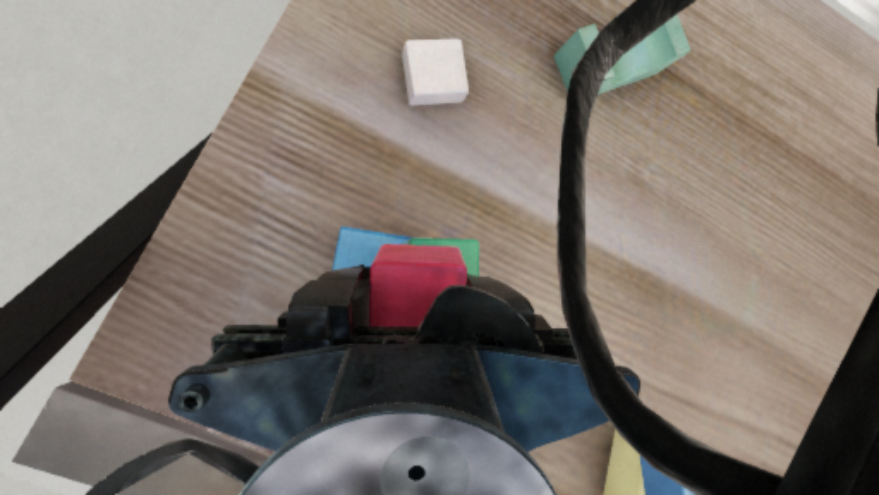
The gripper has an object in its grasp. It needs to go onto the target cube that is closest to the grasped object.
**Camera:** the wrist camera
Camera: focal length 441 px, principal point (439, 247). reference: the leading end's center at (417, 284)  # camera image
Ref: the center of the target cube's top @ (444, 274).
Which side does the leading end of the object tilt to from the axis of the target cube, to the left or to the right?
Right

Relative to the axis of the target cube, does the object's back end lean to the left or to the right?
Left

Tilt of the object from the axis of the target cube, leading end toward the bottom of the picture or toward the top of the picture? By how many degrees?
15.1° up

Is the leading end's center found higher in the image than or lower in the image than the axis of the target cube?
Lower

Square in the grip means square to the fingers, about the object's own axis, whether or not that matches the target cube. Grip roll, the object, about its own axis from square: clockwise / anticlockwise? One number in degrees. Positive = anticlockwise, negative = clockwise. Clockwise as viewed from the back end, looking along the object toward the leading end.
-1.9

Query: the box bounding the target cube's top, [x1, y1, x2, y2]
[407, 236, 480, 312]

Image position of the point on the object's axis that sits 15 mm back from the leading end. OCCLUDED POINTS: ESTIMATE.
(417, 296)

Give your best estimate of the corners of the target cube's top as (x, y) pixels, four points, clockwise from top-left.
(408, 236), (480, 238), (480, 311), (407, 312)

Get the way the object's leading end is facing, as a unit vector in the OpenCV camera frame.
[-0.05, -0.19, 0.98]

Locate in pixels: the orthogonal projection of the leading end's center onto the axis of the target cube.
(449, 274)

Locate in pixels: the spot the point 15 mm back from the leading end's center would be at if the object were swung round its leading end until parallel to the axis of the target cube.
(424, 284)

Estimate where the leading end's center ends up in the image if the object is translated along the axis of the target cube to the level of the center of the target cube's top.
(414, 283)

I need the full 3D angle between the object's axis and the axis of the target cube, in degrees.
17.5
